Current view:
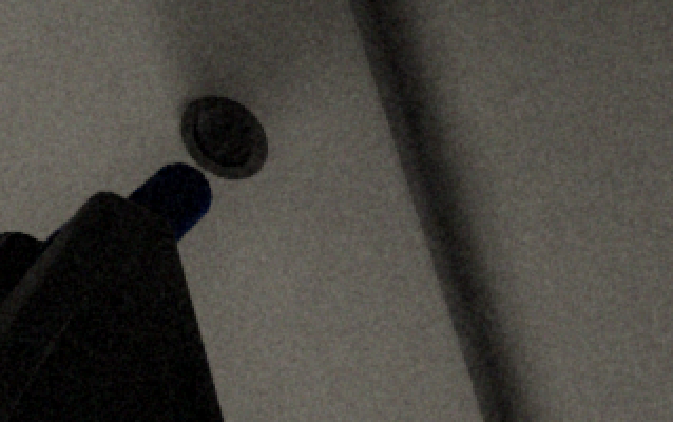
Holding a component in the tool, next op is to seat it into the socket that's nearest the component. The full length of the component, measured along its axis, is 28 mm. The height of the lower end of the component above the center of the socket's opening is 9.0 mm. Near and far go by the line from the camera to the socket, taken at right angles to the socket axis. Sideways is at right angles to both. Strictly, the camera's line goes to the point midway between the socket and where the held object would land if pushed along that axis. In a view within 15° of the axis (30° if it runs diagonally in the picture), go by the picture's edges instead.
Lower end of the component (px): x=183, y=191
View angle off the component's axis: 31°
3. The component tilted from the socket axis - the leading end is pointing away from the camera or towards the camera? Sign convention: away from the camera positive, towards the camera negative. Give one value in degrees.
12
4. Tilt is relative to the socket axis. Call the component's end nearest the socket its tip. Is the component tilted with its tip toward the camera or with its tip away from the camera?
It's tilted 12° with its tip away from the camera.
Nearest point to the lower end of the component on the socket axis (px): x=195, y=172
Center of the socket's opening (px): x=223, y=138
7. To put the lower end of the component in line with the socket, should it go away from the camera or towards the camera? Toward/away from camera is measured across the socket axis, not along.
Towards
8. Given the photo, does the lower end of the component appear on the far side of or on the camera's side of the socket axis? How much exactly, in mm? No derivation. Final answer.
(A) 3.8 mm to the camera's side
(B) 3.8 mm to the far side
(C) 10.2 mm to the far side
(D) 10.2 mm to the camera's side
B
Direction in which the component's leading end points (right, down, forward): [0.41, -0.22, 0.89]
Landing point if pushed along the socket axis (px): x=211, y=156
